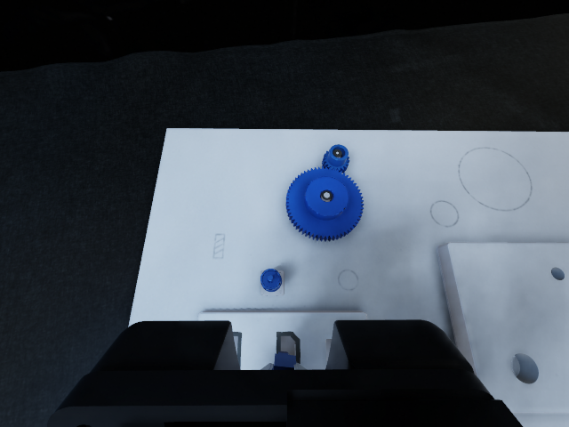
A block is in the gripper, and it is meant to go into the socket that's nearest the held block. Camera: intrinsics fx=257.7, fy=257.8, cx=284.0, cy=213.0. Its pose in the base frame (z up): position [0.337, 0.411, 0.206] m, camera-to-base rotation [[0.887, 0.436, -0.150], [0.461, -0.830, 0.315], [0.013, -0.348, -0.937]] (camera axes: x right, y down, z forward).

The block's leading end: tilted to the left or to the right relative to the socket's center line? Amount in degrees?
Hard to tell from this view: probably between 19.0° left and 16.0° right. A closer look or another angle would help.

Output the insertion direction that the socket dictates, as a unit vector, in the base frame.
[0.00, 0.00, -1.00]

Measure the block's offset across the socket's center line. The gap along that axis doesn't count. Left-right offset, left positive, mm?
3.1 mm

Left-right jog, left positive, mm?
-3.1 mm

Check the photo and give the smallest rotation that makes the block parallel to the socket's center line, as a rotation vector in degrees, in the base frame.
[-11, -5, 0]

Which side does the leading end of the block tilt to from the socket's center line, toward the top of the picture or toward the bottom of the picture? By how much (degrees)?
Hard to tell from this view: probably between 17.0° up and 15.0° down. A closer look or another angle would help.

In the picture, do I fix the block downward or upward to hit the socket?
Fix it upward in the picture.

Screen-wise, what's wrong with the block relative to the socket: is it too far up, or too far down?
It's too far down on the screen.

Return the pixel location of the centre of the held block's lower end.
(283, 365)

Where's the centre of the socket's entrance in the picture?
(288, 351)

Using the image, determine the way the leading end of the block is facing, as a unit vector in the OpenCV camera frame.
[0.00, 0.14, 0.99]

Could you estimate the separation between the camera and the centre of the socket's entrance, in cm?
19.2 cm

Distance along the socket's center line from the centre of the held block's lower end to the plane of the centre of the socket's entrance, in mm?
Hard to tell when looking along the axis: about 5 to 25 mm. A side view would settle it.

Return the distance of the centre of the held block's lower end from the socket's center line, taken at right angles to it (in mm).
7.0
